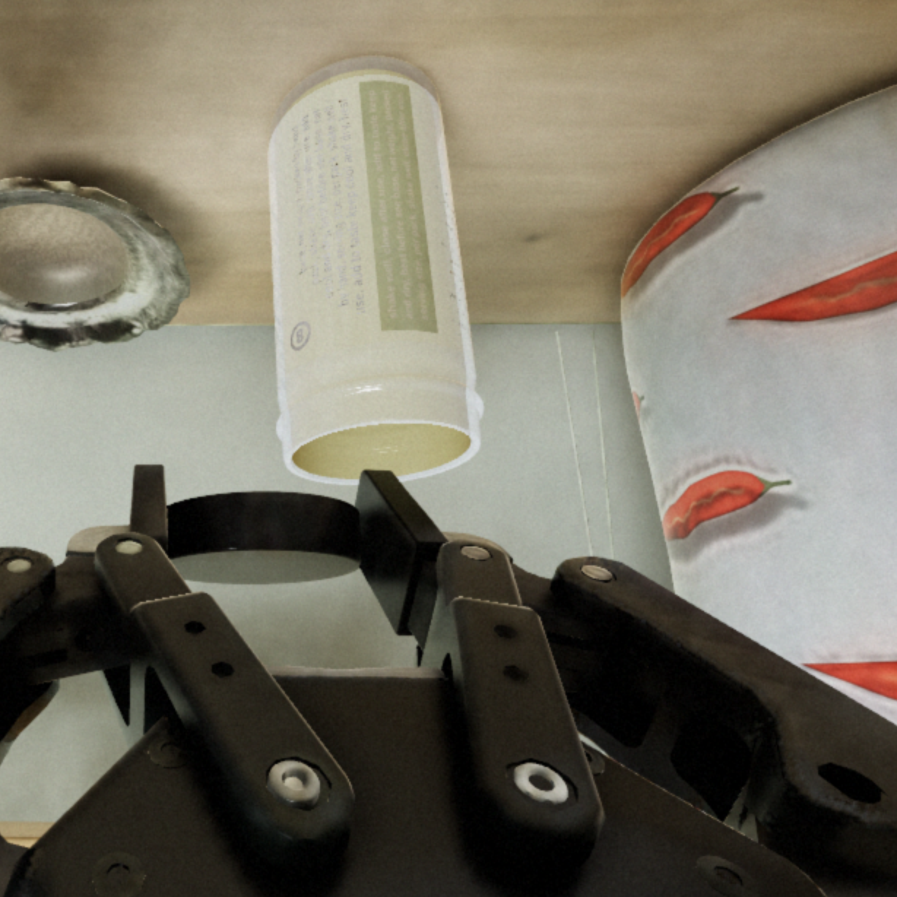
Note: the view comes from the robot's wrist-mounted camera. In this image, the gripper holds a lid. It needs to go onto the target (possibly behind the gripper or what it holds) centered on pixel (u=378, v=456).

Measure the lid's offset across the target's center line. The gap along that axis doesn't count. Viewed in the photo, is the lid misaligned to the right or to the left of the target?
Left

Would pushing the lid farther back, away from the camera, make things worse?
Yes
